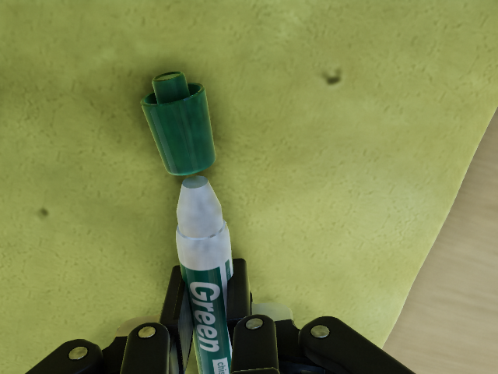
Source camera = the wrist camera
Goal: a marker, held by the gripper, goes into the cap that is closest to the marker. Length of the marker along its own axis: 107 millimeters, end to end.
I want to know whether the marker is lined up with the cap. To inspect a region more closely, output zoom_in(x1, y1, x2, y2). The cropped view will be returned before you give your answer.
zoom_in(80, 120, 280, 320)
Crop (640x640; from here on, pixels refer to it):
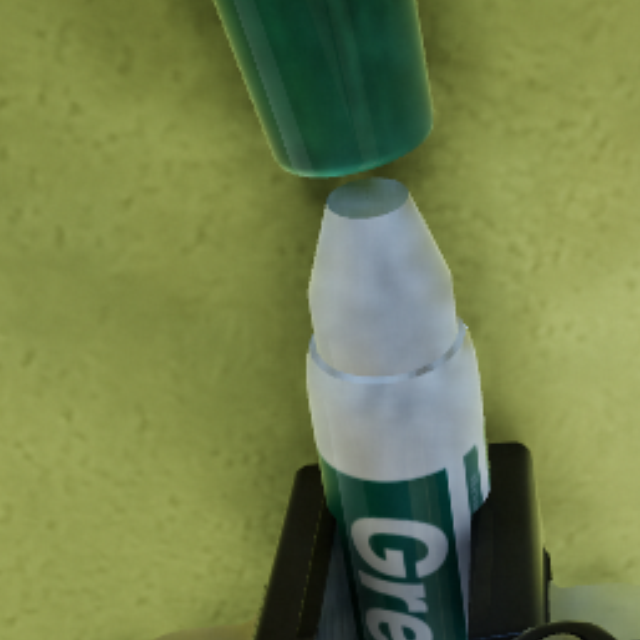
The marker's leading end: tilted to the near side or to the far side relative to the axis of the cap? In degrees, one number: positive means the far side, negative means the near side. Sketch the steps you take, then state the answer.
Leading end at (367, 197)
50 mm back along its center line: (421, 582)
If it were straight, that would be at (473, 590)
The difference has a component of 19.5 px to the far side
At about 5.78 px/mm, that's 19.5 / 5.78 = 3.4 mm
Its back end leans asin(3.4 / 50) = 4° that way, so its leading end points to the near side
So: -4
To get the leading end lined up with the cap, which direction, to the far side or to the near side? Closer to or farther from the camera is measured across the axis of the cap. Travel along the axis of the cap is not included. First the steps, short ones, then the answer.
Leading end at (367, 197), cap at (355, 139)
Gap along the axis ≈ 4.7 mm
Pushed straight in, it lands at (356, 154)
Its miss has a component of 14.2 px to the near side
Scale that way ≈ 4.09 px/mm
Offset = 14.2 / 4.09 = 3.5 mm
So: far side
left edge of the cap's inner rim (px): (281, 159)
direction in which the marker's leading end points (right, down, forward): [-0.07, -0.86, -0.50]
